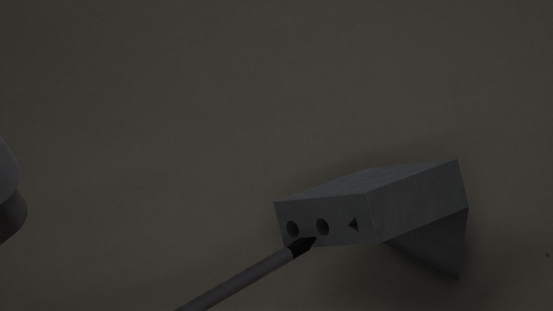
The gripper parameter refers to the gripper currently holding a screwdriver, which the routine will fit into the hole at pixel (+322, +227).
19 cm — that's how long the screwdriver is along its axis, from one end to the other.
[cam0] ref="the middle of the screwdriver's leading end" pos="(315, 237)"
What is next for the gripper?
Tilt the screwdriver's tail end 7° up in the image and 8° toward the camera, pivoting on its leading end. Shift the screwdriver 2.4 mm up in the image and 5.3 mm away from the camera. Then slide it straight in.
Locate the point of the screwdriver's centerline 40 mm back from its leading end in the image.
(217, 294)
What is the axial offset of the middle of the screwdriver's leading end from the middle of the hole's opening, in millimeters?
8.8 mm
